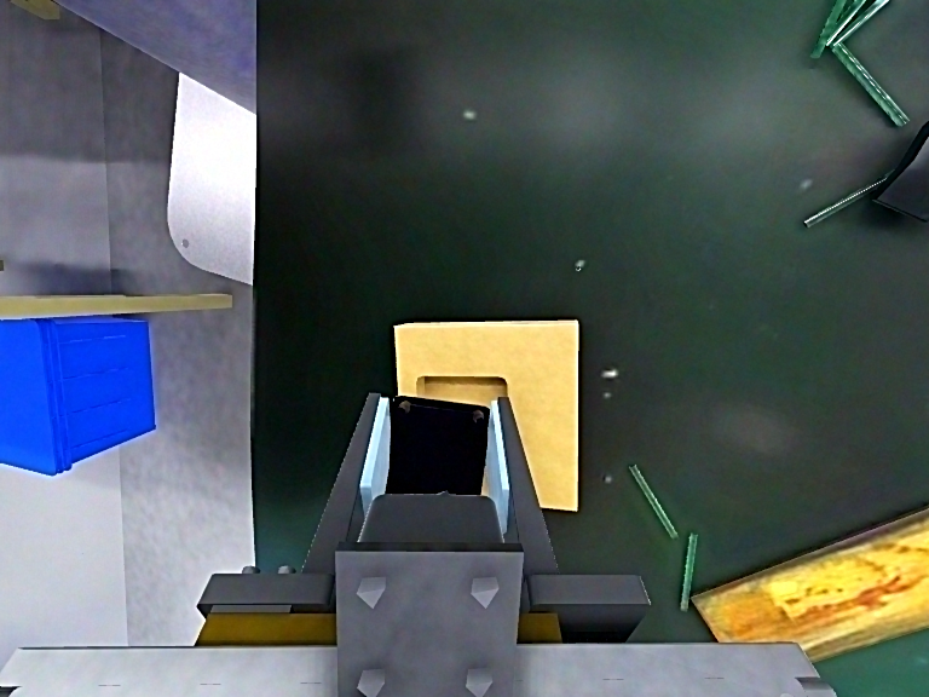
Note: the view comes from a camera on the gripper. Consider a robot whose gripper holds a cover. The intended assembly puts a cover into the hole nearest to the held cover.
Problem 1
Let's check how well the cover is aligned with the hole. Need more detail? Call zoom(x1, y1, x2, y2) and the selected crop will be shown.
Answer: zoom(360, 320, 610, 570)
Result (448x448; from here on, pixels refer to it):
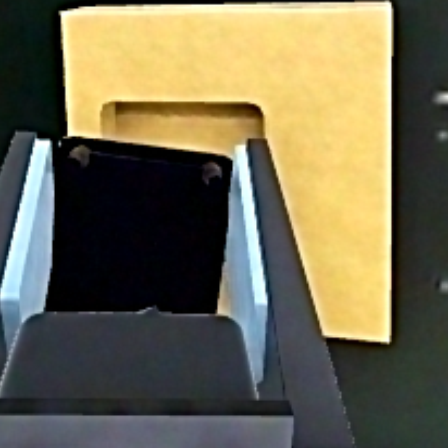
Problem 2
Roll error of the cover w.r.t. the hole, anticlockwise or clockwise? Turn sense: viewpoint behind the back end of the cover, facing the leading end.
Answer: Clockwise
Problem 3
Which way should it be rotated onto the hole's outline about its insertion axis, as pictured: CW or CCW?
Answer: CCW
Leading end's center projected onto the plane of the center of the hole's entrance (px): [168, 201]
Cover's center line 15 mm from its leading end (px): [132, 261]
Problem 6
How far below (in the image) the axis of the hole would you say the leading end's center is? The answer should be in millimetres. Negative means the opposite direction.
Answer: 3
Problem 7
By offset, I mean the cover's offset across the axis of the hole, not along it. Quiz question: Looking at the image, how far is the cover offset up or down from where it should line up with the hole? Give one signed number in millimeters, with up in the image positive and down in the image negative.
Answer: -3 mm
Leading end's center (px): [135, 242]
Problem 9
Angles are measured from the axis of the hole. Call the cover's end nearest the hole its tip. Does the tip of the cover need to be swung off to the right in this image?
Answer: Yes.
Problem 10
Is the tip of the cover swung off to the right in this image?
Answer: No.
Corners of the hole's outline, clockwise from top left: [99, 99], [263, 102], [267, 284], [108, 270]
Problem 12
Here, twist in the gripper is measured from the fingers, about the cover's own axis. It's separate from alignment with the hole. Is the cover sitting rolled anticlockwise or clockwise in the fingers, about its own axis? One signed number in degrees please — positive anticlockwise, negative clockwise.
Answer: -6
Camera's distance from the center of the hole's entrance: 18.1 cm
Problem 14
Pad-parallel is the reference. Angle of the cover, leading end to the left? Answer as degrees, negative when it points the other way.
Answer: -1
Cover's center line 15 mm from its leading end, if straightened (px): [111, 273]
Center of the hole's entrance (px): [182, 191]
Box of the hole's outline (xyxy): [99, 99, 267, 284]
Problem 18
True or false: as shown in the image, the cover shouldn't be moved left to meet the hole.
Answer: True
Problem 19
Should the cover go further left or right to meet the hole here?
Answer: right
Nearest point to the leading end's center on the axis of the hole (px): [151, 231]
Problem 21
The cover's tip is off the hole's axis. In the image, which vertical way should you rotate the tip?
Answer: Up
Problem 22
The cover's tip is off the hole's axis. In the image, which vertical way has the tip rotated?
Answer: Down
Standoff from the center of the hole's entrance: 26 mm
